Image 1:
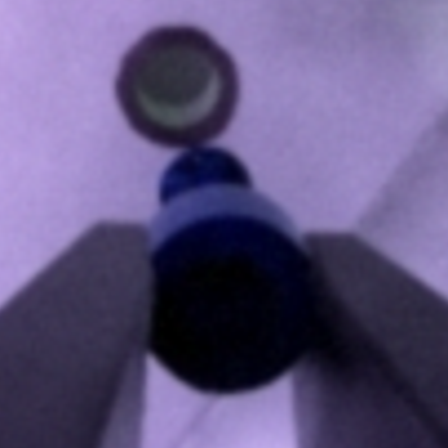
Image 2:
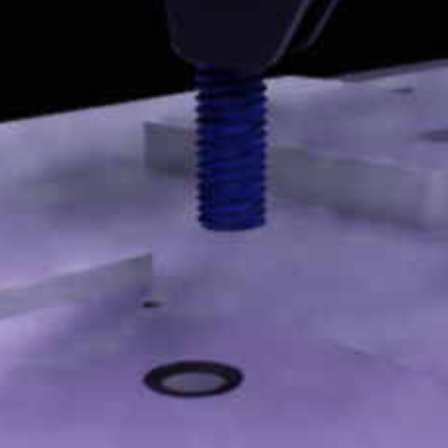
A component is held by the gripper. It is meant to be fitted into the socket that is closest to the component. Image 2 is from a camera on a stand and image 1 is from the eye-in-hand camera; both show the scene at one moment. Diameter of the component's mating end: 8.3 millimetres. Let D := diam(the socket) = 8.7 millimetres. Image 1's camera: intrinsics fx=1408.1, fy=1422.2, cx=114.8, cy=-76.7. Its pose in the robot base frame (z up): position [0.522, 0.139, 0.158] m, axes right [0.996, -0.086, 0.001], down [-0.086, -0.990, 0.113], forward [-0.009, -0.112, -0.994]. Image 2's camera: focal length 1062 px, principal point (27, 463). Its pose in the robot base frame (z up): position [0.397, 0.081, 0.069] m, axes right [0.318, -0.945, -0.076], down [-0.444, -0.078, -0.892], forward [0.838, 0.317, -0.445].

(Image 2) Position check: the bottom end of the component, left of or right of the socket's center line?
right
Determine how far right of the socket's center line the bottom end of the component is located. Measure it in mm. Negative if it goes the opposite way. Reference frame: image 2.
4.7
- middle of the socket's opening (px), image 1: (177, 87)
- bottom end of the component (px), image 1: (205, 189)
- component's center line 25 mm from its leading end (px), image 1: (225, 290)
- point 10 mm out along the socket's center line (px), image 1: (182, 111)
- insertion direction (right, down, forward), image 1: [0.00, -0.11, 0.99]
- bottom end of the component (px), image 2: (231, 222)
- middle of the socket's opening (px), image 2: (193, 378)
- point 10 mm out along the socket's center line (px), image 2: (192, 305)
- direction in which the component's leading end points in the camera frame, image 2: [0.09, 0.89, 0.45]
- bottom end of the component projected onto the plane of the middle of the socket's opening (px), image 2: (229, 377)
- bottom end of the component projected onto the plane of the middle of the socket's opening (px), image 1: (192, 130)
